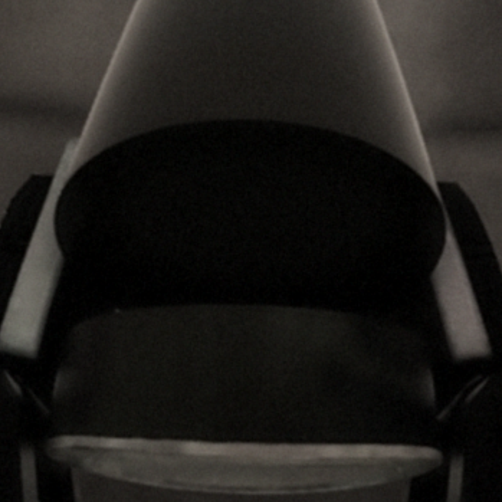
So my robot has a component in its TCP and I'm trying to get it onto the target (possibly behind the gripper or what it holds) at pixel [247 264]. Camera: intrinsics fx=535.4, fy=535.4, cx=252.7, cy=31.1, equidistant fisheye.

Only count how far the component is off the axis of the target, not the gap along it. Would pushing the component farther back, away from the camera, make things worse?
Yes
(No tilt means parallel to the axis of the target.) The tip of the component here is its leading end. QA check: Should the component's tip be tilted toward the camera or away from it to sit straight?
The tip should be tilted 4° away from the camera.
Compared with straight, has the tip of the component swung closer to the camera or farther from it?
closer
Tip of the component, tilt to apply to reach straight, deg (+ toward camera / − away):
-4°
